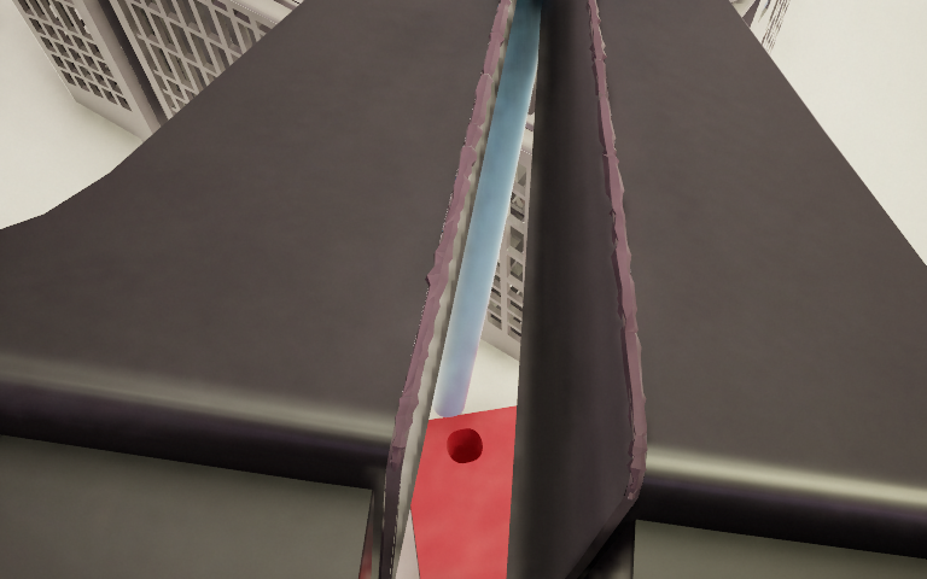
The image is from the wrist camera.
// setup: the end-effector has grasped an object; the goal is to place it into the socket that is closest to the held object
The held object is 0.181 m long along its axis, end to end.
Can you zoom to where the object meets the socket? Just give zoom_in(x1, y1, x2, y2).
zoom_in(340, 340, 530, 530)
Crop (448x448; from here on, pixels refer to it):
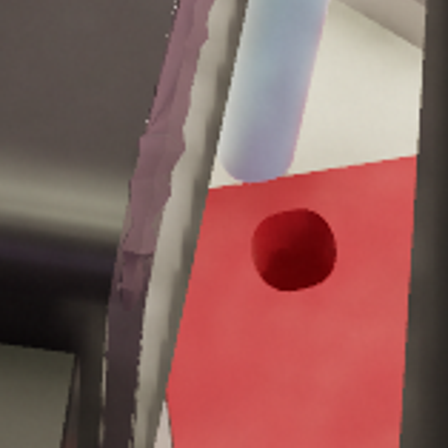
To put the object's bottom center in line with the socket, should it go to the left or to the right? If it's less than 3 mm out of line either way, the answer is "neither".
neither
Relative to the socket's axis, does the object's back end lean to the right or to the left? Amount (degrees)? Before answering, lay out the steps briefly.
Bottom at [255, 150]
30 mm back along its center line: [276, 42]
If it were straight, that would be at [234, 25]
The difference has a component of 38.6 px to the right
At about 11.54 px/mm, that's 38.6 / 11.54 = 3.3 mm
Its back end leans asin(3.3 / 30) = 6° that way, so its bottom points to the left
Answer: Right, 6°
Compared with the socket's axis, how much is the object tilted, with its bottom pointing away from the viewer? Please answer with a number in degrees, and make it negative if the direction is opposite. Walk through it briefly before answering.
Bottom at [255, 150]
30 mm back along its center line: [276, 42]
If it were straight, that would be at [234, 25]
The difference has a component of 22.0 px toward the viewer
At about 10.54 px/mm, that's 22.0 / 10.54 = 2.1 mm
Its back end leans asin(2.1 / 30) = 4° that way, so its bottom points away from the viewer
Answer: +4
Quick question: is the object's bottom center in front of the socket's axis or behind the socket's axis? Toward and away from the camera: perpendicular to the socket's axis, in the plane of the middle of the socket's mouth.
Behind
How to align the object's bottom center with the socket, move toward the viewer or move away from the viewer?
Toward
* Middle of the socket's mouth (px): [293, 249]
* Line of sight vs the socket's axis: 19°
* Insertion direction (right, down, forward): [0.05, 0.46, 0.88]
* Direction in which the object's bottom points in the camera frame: [-0.07, 0.42, 0.91]
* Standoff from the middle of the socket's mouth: 9.7 mm
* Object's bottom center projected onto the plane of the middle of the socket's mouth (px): [260, 184]
